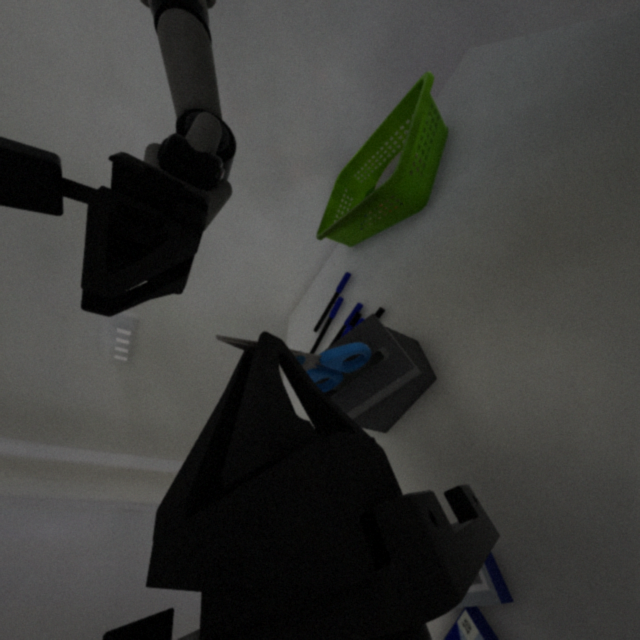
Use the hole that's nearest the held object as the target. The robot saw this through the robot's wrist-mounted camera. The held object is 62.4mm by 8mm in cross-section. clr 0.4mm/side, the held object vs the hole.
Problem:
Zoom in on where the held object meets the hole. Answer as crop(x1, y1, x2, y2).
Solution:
crop(150, 250, 380, 480)
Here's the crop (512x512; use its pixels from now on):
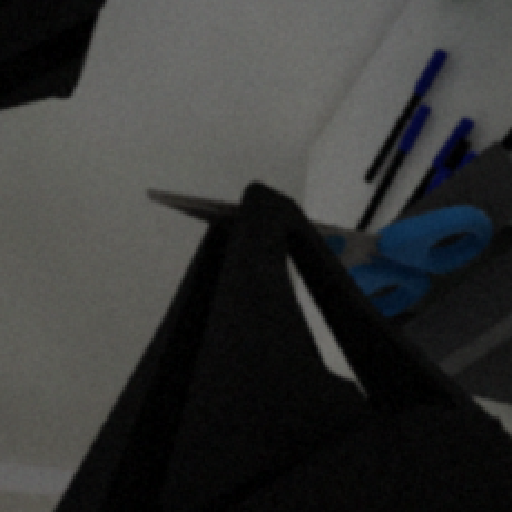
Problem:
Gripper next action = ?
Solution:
Swing the held object's back end 5° nearer to the camera, pivoting on its leading end. Move the held object 3.5 mm nearer to the camera. Then guide it straight in.
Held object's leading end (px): (440, 273)
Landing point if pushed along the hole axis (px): (443, 274)
